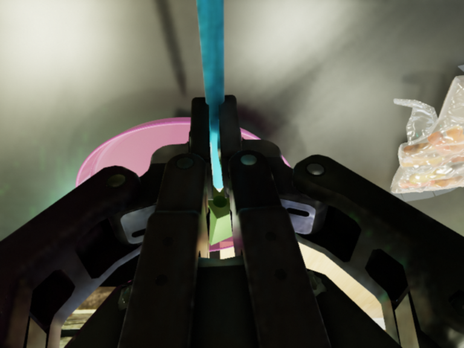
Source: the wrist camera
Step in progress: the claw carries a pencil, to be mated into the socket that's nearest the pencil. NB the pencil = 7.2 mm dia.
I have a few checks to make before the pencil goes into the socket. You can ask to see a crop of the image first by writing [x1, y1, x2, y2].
[170, 140, 270, 240]
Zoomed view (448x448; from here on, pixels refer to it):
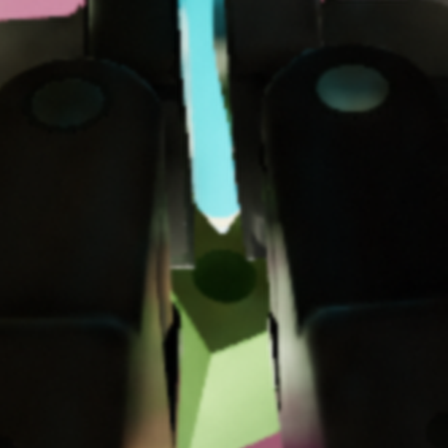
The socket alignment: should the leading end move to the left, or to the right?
right
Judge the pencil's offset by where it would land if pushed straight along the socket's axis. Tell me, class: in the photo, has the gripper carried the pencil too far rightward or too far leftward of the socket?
It has carried it too far leftward.
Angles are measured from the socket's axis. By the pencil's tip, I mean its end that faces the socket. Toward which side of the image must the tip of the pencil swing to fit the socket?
Left
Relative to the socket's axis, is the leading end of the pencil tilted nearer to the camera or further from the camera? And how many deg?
further, 19°
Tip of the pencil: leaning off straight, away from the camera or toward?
Away
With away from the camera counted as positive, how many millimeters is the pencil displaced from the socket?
-3 mm
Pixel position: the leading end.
[222, 230]
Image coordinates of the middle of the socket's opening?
[224, 276]
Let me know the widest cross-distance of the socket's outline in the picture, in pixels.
65 px
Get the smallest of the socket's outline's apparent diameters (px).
52 px
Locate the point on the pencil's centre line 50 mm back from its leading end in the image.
[214, 81]
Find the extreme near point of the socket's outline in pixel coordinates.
[219, 302]
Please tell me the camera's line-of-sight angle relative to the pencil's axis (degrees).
20°
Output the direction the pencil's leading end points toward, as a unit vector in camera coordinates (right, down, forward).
[-0.02, 0.39, 0.92]
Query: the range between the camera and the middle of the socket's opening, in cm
23.3 cm
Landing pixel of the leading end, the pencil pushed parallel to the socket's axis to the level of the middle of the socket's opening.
[209, 289]
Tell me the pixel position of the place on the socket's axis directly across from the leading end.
[238, 216]
